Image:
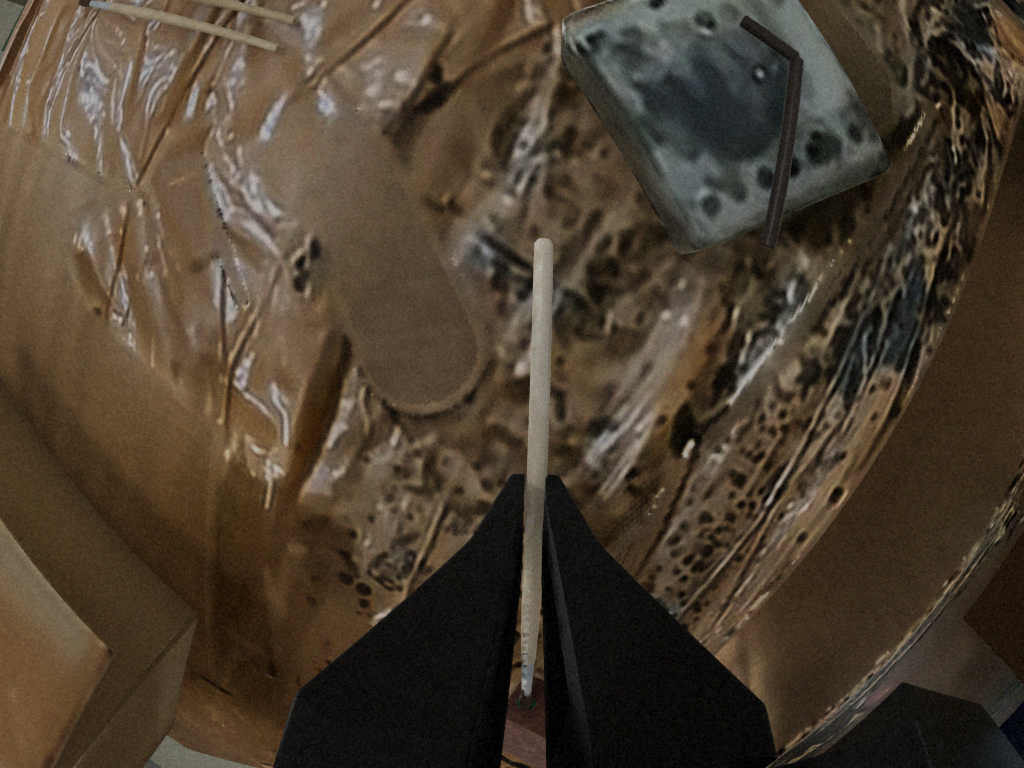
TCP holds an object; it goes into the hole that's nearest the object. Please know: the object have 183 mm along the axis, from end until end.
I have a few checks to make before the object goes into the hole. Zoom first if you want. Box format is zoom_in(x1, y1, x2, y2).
zoom_in(490, 650, 590, 750)
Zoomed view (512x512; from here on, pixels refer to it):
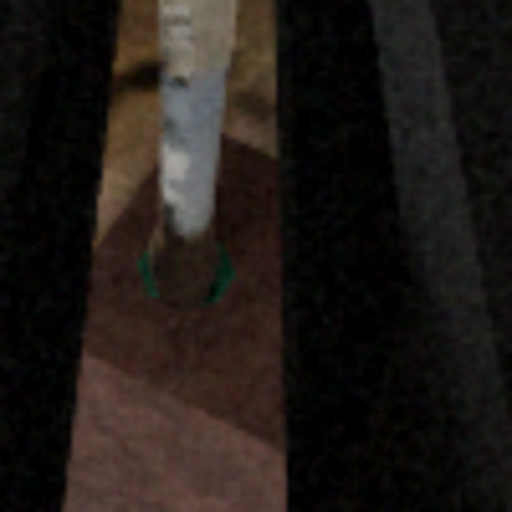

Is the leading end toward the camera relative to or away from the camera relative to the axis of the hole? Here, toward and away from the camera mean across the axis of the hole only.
toward

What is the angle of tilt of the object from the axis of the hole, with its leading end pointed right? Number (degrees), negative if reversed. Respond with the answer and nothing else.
1

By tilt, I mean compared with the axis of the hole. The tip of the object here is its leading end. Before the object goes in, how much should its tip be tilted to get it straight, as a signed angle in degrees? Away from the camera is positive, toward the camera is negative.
-2°

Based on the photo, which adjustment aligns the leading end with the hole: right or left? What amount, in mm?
right, 0.2 mm
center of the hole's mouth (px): (186, 269)
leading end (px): (181, 291)
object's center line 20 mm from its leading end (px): (187, 196)
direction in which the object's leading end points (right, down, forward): [0.00, 0.88, 0.47]
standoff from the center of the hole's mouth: 1.5 mm
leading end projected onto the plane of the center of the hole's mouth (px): (180, 297)
